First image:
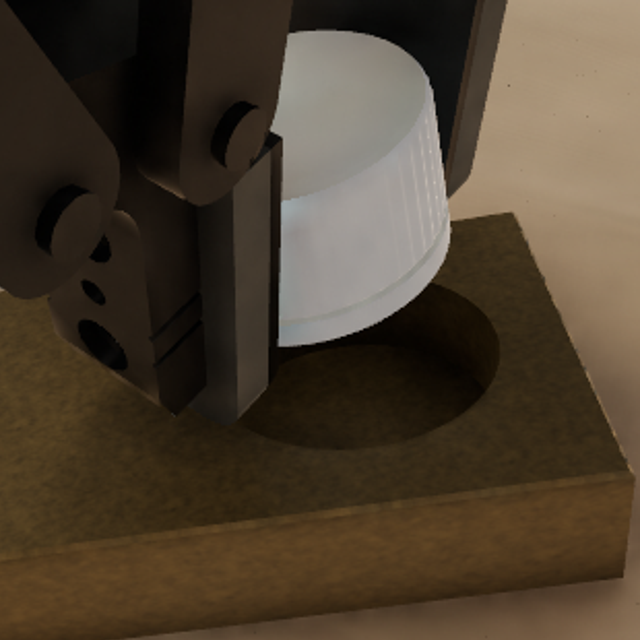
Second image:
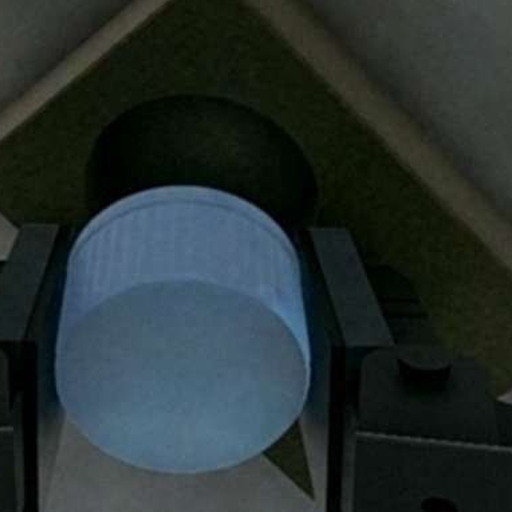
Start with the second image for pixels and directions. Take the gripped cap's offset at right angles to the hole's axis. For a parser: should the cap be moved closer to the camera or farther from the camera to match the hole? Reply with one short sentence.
It should be moved closer to the camera.
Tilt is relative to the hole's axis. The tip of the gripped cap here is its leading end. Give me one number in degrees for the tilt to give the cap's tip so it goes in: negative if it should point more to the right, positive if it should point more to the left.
-8°
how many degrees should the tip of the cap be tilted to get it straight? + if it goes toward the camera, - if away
+2°
